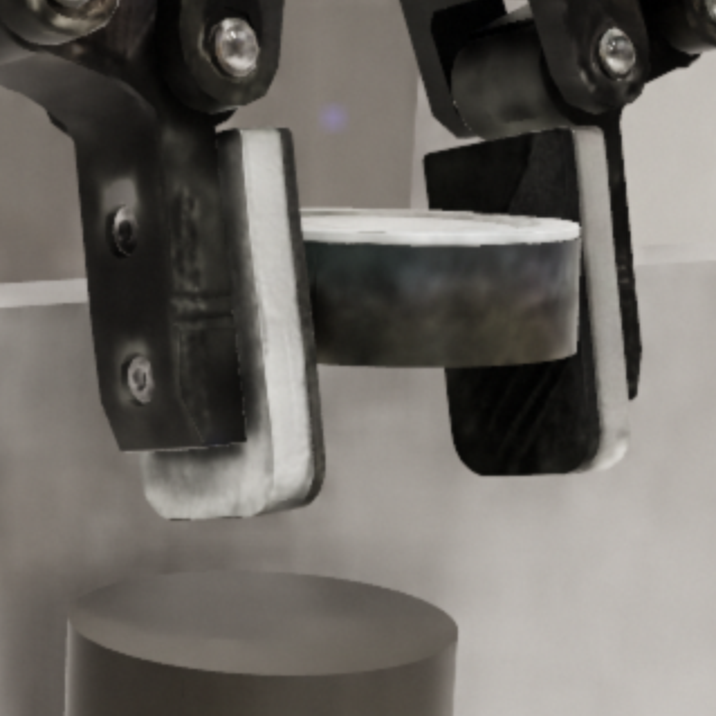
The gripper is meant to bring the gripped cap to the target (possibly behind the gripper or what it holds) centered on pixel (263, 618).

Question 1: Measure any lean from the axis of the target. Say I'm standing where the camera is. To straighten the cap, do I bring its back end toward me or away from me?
Toward
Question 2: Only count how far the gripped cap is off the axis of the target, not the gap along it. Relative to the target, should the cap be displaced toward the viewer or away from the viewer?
Toward the viewer
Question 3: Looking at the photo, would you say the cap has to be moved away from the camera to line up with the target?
No
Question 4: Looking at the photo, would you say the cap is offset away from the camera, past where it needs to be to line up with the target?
Yes
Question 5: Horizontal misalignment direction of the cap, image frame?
right
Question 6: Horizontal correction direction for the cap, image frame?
left
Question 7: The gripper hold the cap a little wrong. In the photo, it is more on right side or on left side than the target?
Right side
